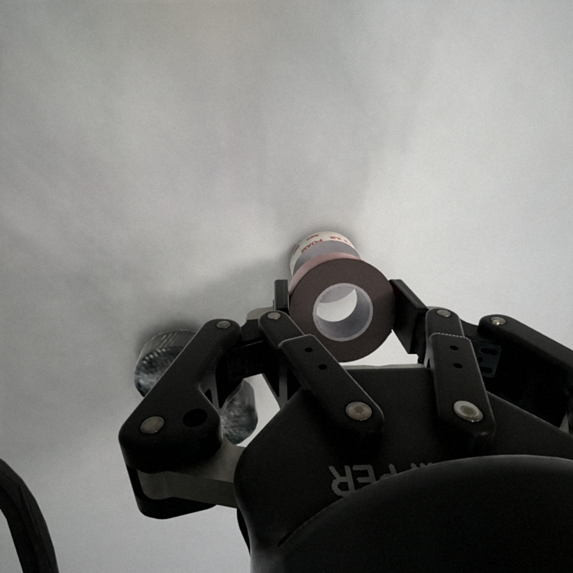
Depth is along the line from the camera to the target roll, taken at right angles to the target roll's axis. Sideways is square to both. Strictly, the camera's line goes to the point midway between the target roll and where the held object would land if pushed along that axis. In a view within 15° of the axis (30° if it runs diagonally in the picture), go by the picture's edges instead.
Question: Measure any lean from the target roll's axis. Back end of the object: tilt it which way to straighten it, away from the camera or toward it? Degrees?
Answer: Away from the camera, 18°
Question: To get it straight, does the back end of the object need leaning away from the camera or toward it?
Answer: Away from the camera
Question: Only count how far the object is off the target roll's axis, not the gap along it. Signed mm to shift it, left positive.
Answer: -2.5 mm
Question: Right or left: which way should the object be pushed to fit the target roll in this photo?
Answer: It should be pushed to the right.
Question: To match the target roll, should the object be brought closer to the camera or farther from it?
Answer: Farther
